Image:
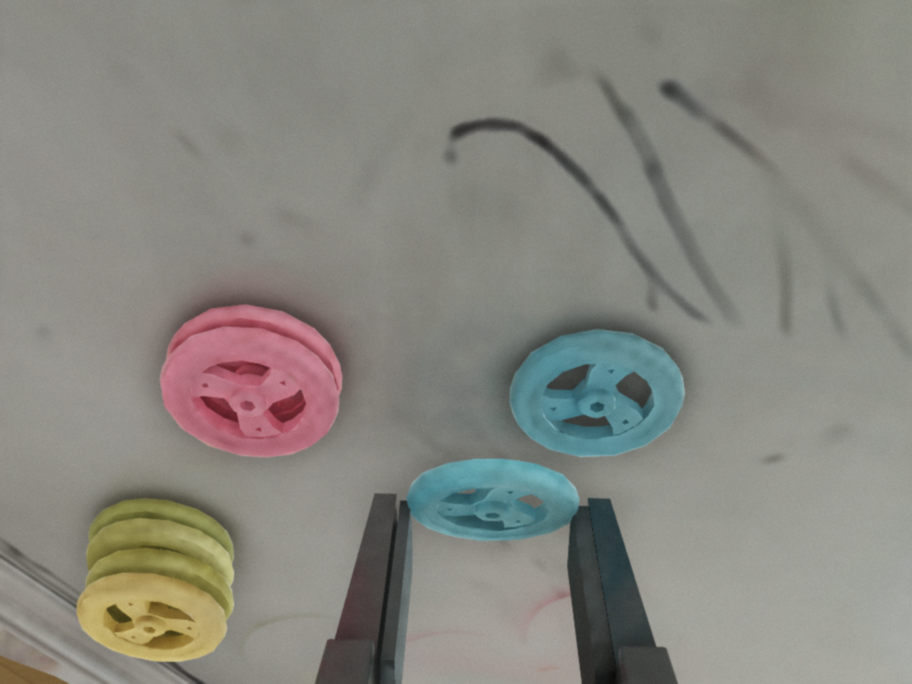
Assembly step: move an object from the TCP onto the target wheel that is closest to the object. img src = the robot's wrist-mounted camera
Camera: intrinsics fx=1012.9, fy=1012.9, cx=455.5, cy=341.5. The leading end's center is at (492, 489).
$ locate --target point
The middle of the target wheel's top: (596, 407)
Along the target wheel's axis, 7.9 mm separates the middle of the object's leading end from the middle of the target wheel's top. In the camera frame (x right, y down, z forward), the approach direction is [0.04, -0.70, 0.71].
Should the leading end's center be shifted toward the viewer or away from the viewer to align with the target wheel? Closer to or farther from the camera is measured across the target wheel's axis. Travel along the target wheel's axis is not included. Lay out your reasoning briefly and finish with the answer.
Leading end at (492, 489), target wheel at (596, 407)
Gap along the axis ≈ 7.9 mm
Pushed straight on, it lands at (493, 455)
Its miss has a component of 45.3 px away from the viewer
Scale that way ≈ 3.62 px/mm
Offset = 45.3 / 3.62 = 12.5 mm
Answer: Toward
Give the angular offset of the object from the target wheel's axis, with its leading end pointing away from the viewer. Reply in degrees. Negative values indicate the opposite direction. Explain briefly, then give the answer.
If it were straight, the object would be seen about 53° from end-on
It's seen about 67° from end-on
Its back end leans 67 - 53 = 14° away from the viewer, so its leading end points toward the viewer
Answer: -14
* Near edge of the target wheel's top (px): (598, 345)
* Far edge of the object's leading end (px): (497, 520)
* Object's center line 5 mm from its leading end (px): (492, 515)
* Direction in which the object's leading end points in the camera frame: [0.03, -0.85, 0.52]
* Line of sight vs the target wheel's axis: 48 degrees
